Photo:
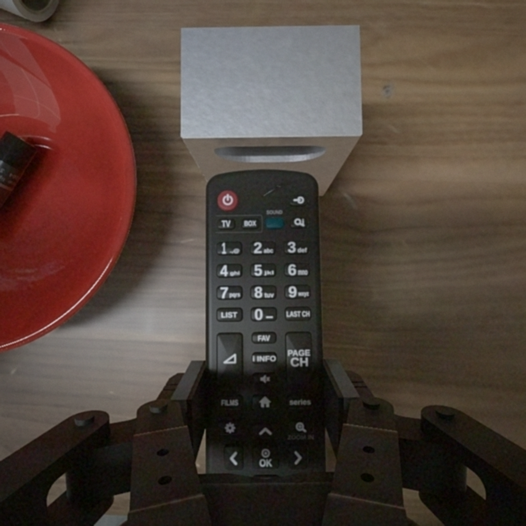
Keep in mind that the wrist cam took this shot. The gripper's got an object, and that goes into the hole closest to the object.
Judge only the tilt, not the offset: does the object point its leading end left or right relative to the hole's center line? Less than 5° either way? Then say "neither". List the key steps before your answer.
Leading end at [262, 172]
50 mm back along its center line: [263, 295]
If it were straight, that would be at [263, 295]
The difference has a component of 0.6 px right
At about 2.5 px/mm, that's 0.6 / 2.5 = 0.2 mm
Its rear end leans asin(0.2 / 50) = 0° that way
Answer: neither
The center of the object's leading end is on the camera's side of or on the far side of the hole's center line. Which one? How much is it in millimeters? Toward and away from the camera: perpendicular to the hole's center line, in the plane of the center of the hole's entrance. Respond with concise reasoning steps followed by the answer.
Leading end at [262, 172], hole at [270, 154]
Gap along the axis ≈ 9.2 mm
Pushed straight in, it lands at [261, 149]
Its miss has a component of 4.9 px towards the camera
Scale that way ≈ 0.85 px/mm
Offset = 4.9 / 0.85 = 5.8 mm
Answer: 5.8 mm to the camera's side
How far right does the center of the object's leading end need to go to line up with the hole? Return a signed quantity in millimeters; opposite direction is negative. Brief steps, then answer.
Leading end at [262, 172], hole at [270, 154]
Gap along the axis ≈ 9.2 mm
Pushed straight in, it lands at [261, 149]
Its miss has a component of 8.2 px left
Scale that way ≈ 2.4 px/mm
Offset = 8.2 / 2.4 = 3.4 mm
Answer: 3.4
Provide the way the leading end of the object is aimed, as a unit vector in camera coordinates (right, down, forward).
[-0.01, -1.00, 0.05]
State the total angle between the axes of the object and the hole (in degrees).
1
